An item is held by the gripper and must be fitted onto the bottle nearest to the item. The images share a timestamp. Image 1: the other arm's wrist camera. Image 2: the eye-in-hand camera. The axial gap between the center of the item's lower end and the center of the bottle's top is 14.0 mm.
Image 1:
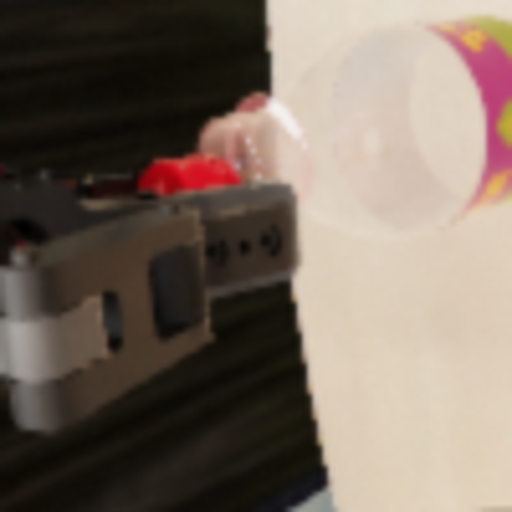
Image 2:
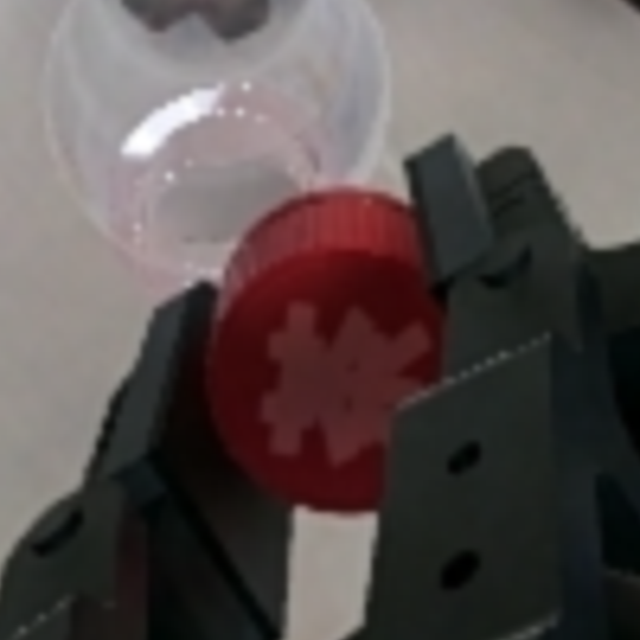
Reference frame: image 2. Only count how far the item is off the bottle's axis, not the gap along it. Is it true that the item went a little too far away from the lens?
Yes

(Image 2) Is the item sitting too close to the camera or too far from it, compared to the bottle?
Too far

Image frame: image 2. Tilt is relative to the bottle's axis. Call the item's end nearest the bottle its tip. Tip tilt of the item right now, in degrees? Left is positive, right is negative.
-7°

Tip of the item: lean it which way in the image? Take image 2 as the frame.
Left

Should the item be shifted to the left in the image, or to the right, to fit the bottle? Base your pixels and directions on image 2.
It should be shifted to the left.

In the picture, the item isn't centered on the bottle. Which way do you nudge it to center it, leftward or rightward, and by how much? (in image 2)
Leftward, 11.8 mm
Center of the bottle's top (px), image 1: (227, 169)
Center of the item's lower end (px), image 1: (216, 219)
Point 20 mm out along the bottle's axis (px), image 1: (171, 184)
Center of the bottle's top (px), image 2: (233, 246)
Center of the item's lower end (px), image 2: (346, 312)
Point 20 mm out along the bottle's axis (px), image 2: (239, 323)
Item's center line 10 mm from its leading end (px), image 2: (346, 357)
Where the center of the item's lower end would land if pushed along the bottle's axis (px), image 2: (332, 259)
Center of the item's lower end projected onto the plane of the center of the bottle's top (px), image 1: (255, 207)

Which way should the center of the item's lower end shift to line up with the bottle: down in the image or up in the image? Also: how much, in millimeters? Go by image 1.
10.4 mm up
